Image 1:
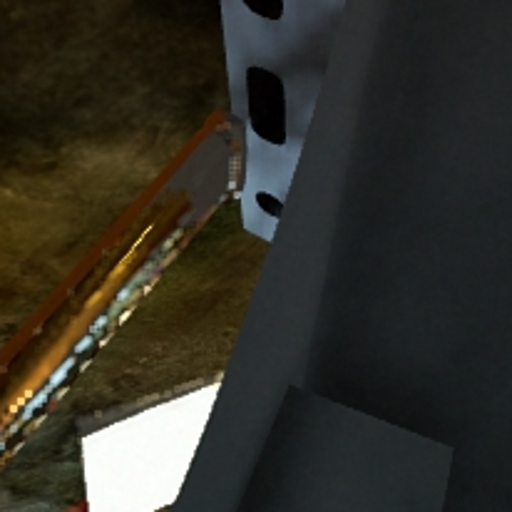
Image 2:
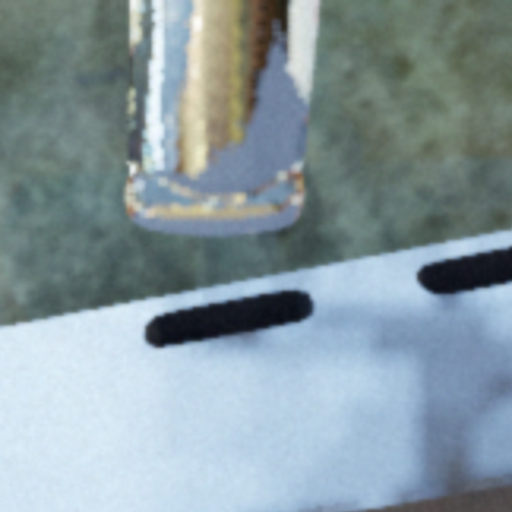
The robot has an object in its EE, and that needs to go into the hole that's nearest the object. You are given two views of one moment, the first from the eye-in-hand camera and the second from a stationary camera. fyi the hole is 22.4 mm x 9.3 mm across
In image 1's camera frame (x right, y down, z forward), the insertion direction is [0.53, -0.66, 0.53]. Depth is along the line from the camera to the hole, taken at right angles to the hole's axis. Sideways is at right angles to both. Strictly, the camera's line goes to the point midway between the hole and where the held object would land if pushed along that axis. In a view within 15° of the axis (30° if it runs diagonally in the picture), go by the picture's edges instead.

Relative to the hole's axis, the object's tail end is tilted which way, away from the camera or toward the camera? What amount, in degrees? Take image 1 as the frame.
toward, 13.6°
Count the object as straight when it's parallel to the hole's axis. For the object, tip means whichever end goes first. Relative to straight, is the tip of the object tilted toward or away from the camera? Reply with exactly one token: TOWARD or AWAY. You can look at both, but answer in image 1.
AWAY
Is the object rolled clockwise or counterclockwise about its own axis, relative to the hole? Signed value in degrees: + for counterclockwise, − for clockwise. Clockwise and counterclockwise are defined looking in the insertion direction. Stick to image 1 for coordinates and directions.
2.1
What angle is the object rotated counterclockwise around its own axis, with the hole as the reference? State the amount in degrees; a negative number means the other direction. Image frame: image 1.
2.1
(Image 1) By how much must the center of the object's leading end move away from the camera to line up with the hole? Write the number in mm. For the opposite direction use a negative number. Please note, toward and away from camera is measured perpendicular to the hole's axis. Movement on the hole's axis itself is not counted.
0.3
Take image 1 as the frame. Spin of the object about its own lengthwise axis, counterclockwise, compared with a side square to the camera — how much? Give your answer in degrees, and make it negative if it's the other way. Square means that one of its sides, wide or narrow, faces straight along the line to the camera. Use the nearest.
29.6
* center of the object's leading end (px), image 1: (233, 146)
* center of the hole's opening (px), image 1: (266, 107)
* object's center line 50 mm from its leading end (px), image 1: (74, 333)
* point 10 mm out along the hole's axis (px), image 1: (239, 138)
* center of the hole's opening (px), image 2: (227, 317)
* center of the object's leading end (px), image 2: (213, 226)
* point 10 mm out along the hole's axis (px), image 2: (215, 245)
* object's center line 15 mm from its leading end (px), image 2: (221, 98)
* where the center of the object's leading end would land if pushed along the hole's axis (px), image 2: (229, 318)
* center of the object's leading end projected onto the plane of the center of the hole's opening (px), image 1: (267, 107)
